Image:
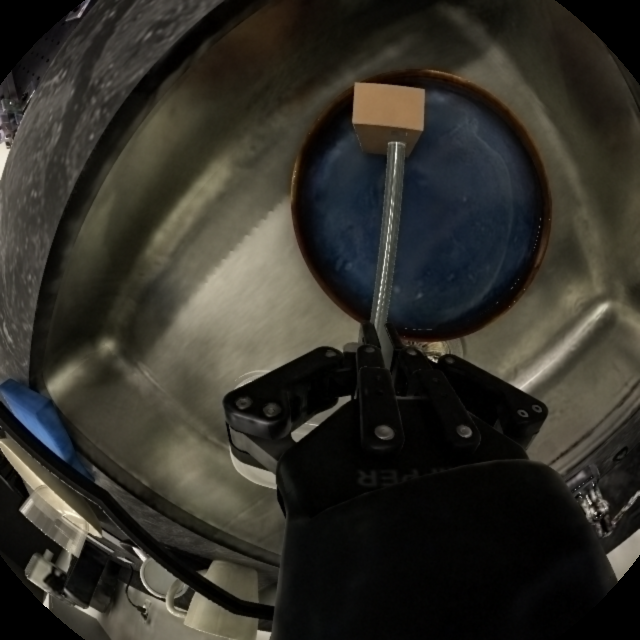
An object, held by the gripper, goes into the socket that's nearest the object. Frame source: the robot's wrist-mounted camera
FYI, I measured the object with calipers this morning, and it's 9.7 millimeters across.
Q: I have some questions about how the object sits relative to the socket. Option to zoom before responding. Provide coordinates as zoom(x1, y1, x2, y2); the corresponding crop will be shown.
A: zoom(350, 110, 450, 210)
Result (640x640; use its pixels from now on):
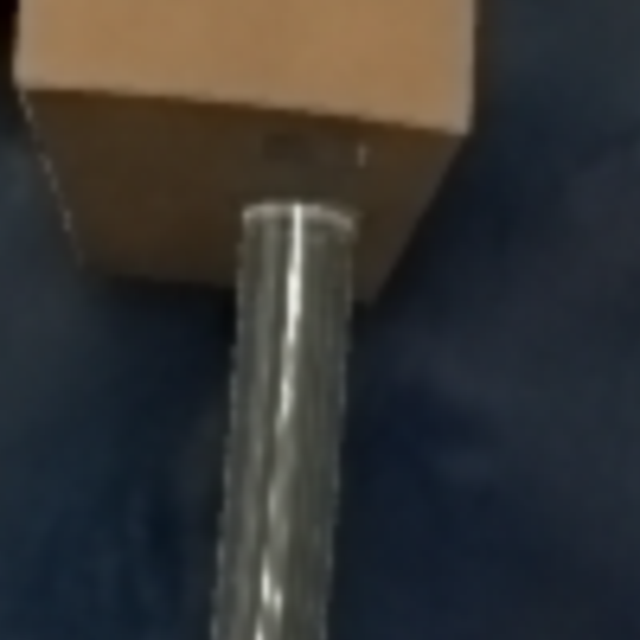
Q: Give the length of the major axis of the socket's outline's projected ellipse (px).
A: 126 px
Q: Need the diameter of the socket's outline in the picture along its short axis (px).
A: 28 px
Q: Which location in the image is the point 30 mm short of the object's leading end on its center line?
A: (276, 537)
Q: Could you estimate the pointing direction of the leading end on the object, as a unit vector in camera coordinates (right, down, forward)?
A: [0.07, -0.94, -0.34]
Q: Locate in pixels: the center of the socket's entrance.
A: (299, 208)
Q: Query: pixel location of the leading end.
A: (298, 220)
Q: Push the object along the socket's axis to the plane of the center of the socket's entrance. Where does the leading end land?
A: (300, 192)
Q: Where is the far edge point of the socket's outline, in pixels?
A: (298, 222)
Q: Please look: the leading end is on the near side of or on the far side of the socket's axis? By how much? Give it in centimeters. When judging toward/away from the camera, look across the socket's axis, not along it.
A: Hard to tell from this view: probably between 1.60 cm to the near side and 0.40 cm to the near side. I'd look again from closer, or from another side.
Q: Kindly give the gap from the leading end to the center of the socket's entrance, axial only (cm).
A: 0.28 cm
